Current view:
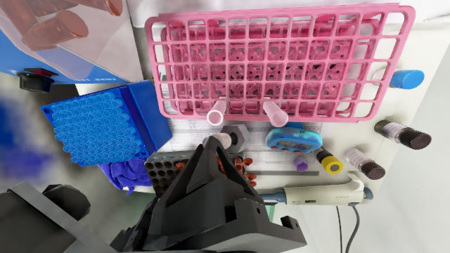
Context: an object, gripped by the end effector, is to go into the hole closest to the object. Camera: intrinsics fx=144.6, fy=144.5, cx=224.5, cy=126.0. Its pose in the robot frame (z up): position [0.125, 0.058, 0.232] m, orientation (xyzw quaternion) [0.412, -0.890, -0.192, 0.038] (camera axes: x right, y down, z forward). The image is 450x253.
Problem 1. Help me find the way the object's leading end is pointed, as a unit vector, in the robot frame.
[-0.49, -0.06, -0.87]
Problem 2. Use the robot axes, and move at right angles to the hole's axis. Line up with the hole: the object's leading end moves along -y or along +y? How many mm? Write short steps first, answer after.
Move down in the image ≈ -0.5 mm, along [-0.80, 0.41, 0.43]
Move farther from the camera ≈ -3.8 mm, along [0.36, 0.91, -0.19]
y: -0.5 × 0.41 + -3.8 × 0.91 = -3.7 mm
=> 3.7 mm -y
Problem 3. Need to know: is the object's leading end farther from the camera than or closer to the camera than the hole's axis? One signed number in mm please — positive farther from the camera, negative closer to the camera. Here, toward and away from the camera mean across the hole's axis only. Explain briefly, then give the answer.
Leading end at [224, 140], hole at [230, 139]
Gap along the axis ≈ 12.3 mm
Pushed straight in, it lands at [228, 140]
Its miss has a component of 2.4 px farther from the camera
Scale that way ≈ 0.64 px/mm
Offset = 2.4 / 0.64 = 3.8 mm
=> 3.8
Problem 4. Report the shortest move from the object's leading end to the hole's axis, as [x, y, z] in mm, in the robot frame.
[-1.0, -3.7, 0.5]
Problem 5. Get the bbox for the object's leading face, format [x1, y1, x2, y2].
[217, 132, 231, 148]
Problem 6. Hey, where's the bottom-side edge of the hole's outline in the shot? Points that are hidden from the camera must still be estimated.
[231, 147]
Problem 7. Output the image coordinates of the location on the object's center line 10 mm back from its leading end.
[221, 141]
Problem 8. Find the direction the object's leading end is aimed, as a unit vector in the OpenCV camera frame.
[0.45, 0.00, 0.89]
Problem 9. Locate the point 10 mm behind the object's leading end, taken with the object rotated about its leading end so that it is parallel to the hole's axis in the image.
[221, 141]
